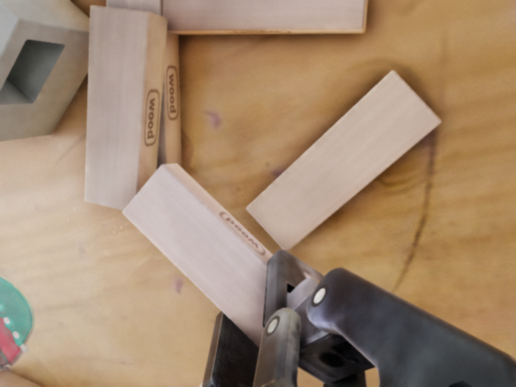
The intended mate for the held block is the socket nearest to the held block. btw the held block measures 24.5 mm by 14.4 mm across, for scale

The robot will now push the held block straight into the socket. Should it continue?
No. Roll the held block 9° counterclockwise, as seen from its tail end. Then slide it straight in.
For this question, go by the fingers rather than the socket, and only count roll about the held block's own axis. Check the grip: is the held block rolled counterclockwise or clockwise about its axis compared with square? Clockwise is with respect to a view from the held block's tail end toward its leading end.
Clockwise
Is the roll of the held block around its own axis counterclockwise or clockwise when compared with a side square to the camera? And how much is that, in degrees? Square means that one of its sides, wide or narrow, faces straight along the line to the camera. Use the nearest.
21° counterclockwise
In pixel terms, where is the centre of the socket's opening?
(30, 74)
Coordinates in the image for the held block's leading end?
(149, 186)
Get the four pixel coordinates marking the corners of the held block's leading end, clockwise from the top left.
(161, 163), (177, 162), (139, 207), (120, 212)
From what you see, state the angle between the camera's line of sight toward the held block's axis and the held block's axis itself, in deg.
74
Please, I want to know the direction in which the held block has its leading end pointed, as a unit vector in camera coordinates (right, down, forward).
[-0.72, -0.68, 0.08]
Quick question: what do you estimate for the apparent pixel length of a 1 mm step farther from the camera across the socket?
1.6
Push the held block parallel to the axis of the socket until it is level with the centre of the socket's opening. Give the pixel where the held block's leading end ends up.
(30, 75)
